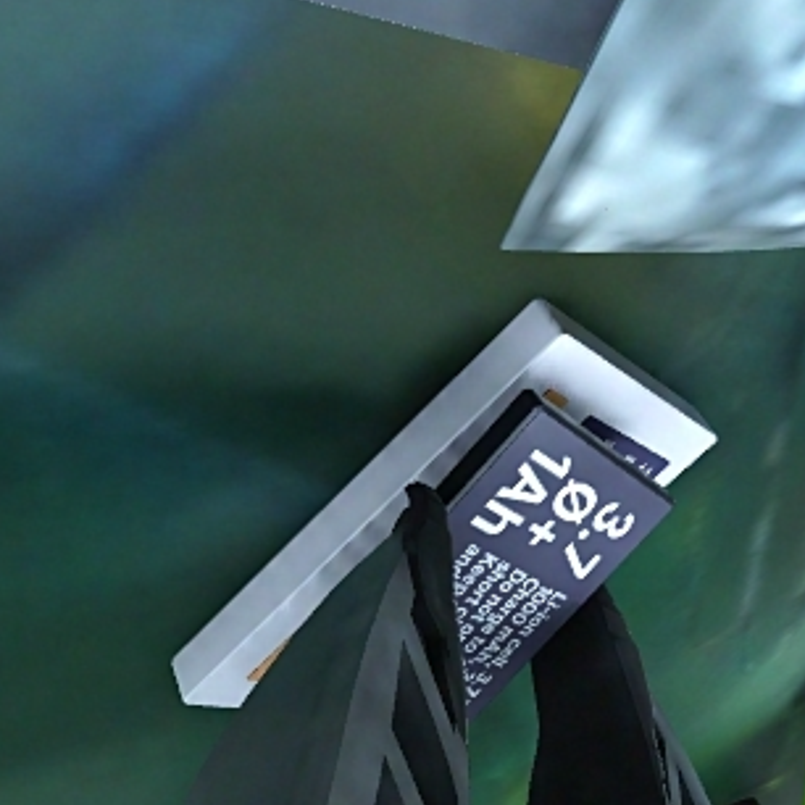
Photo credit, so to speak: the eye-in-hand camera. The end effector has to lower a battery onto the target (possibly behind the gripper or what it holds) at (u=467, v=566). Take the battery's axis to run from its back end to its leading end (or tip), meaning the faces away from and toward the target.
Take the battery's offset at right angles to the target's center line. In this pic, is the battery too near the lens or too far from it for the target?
Too near

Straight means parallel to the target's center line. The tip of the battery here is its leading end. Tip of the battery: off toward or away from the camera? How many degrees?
Away, 16°

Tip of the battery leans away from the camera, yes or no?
Yes
